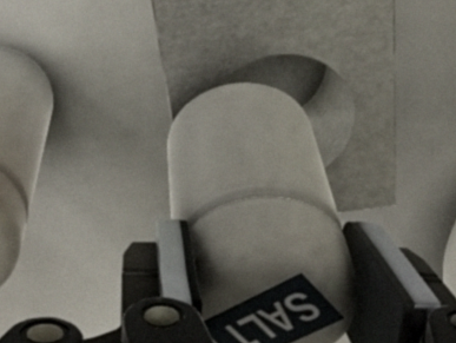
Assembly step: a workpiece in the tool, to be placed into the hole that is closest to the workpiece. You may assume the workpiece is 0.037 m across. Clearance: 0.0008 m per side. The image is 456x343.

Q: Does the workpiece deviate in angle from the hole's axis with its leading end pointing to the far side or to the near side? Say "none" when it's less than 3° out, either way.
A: Near side
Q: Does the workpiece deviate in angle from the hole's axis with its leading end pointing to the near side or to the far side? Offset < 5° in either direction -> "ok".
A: Near side
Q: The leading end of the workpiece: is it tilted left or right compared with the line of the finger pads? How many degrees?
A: 0°
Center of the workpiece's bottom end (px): (238, 138)
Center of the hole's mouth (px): (279, 122)
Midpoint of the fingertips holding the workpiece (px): (258, 267)
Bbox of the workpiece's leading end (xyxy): [168, 79, 308, 190]
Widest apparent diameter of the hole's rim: 150 px
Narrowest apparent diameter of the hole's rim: 128 px
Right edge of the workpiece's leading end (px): (307, 121)
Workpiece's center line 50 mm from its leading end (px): (262, 282)
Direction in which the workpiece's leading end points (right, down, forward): [0.01, -0.61, 0.79]
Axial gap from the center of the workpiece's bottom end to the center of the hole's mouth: 4 mm
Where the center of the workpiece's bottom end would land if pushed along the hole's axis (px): (236, 130)
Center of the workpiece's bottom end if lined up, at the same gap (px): (282, 129)
